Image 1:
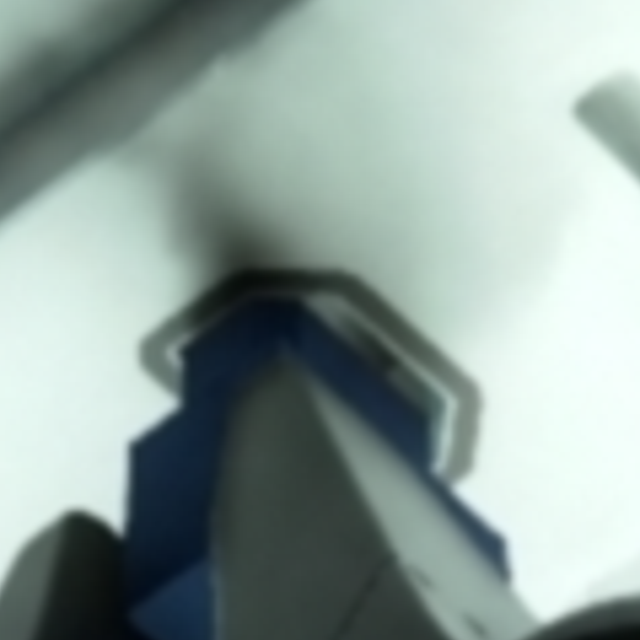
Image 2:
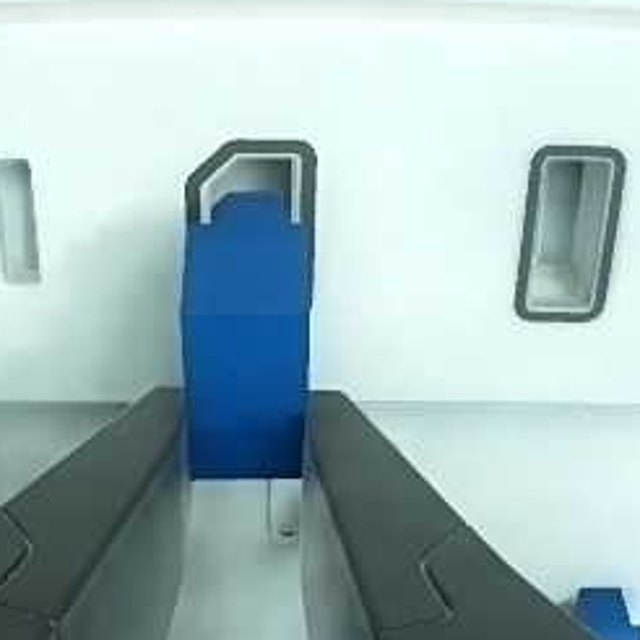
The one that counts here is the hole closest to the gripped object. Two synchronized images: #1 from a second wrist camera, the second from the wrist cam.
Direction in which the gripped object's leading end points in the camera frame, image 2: [0.03, -0.65, 0.76]
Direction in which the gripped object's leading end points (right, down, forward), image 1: [-0.02, -0.53, 0.85]
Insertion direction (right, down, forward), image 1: [-0.07, -0.58, 0.81]

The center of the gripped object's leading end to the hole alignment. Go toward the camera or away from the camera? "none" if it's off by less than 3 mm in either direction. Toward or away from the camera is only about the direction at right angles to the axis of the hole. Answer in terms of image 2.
none

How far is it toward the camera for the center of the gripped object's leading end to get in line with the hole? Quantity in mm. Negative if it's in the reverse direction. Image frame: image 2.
1.8
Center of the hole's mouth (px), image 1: (329,393)
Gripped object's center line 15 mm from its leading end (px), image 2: (247,332)
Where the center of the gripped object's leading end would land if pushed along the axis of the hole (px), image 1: (315,374)
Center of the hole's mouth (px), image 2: (250,232)
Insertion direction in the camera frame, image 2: [0.04, -0.59, 0.81]

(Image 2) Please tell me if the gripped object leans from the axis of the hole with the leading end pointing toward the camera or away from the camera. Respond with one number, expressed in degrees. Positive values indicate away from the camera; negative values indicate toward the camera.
-4
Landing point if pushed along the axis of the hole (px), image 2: (247,246)
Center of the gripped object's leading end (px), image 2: (247,254)
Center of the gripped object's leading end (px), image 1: (317,392)
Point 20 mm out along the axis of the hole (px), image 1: (353,612)

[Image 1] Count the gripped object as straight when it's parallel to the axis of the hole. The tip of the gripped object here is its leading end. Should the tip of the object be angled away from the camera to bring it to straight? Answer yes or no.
no

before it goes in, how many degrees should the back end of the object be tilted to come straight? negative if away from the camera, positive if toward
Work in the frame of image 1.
-4°
